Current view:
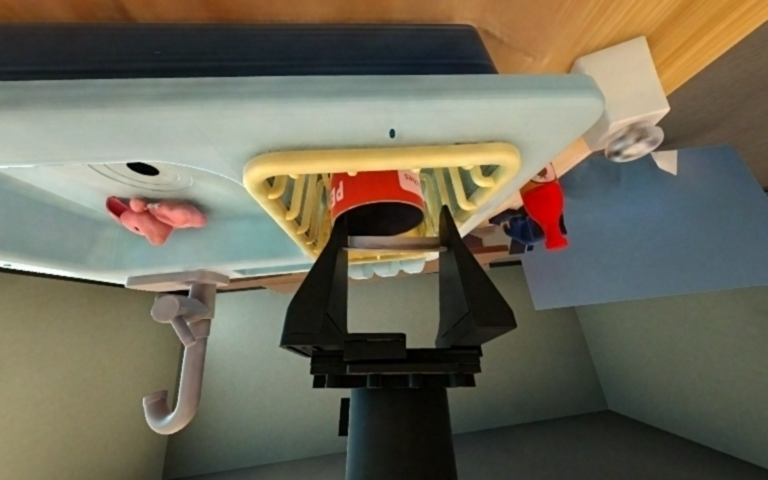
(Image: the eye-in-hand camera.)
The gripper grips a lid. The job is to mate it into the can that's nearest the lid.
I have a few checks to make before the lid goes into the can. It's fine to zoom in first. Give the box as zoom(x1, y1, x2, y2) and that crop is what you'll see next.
zoom(280, 90, 510, 320)
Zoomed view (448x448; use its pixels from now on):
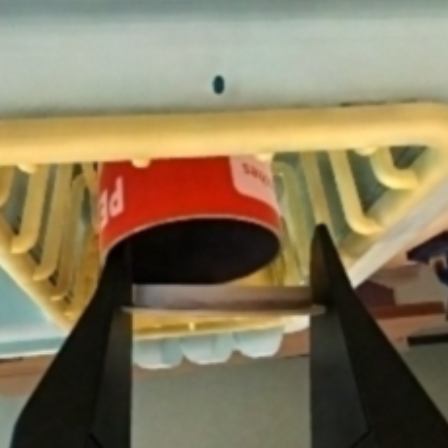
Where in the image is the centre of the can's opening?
[193, 257]
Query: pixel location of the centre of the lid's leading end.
[222, 285]
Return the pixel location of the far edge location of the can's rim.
[198, 285]
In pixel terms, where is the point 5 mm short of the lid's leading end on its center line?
[222, 300]
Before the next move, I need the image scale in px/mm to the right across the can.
3.0
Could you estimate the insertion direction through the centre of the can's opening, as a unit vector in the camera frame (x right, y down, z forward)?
[-0.10, -0.95, 0.31]
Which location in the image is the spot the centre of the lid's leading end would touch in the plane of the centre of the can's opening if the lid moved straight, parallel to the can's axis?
[219, 255]
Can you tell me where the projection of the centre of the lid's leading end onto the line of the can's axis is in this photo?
[196, 287]
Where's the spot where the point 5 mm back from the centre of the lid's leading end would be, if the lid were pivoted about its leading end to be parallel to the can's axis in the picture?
[224, 299]
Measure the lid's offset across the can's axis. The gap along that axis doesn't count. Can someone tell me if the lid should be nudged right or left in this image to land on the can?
It should be nudged left.
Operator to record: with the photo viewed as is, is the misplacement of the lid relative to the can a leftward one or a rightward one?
Rightward
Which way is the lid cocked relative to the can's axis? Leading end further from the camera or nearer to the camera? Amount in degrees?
nearer, 18°
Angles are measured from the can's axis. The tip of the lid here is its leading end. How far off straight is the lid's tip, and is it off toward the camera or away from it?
18°, toward the camera
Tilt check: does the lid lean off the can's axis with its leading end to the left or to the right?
right
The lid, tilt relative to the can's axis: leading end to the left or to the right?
right
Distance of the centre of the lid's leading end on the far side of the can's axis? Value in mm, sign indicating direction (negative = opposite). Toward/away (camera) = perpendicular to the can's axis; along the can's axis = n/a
+0.8
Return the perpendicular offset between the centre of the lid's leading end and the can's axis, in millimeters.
8.8 mm
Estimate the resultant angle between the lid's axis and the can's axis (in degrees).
20°
